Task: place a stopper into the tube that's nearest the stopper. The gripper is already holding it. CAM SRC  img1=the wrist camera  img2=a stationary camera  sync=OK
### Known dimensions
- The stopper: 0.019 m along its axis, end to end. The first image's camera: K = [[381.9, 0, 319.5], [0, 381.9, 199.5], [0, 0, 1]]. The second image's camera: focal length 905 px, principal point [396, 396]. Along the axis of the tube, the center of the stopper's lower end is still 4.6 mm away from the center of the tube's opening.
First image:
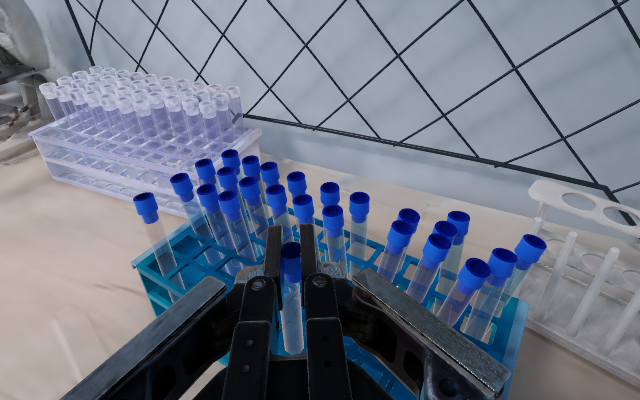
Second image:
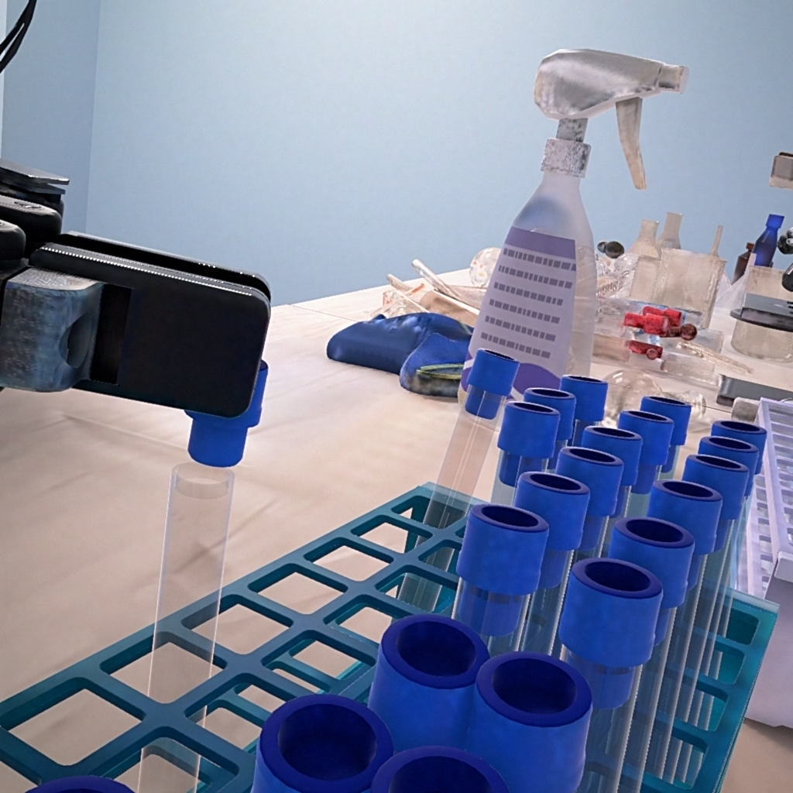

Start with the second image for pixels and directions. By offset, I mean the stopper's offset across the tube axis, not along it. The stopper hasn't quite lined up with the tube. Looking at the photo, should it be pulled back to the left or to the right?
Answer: It should be pulled back to the left.

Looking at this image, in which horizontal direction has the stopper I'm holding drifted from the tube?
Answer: To the right.

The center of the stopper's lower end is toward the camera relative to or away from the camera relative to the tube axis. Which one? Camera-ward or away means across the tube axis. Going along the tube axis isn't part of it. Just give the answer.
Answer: Toward
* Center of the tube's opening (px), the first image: [288, 286]
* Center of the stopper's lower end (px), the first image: [294, 277]
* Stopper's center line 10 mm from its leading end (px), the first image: [293, 263]
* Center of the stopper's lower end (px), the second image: [214, 457]
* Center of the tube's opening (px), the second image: [203, 473]
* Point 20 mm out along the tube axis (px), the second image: [214, 370]
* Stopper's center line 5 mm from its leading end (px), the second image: [218, 432]
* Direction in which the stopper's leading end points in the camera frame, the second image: [-0.22, 0.94, 0.26]
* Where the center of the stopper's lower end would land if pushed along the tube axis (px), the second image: [211, 481]
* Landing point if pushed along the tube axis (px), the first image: [294, 283]

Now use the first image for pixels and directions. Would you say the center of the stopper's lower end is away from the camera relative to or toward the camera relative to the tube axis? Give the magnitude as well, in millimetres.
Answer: 1.6 mm away
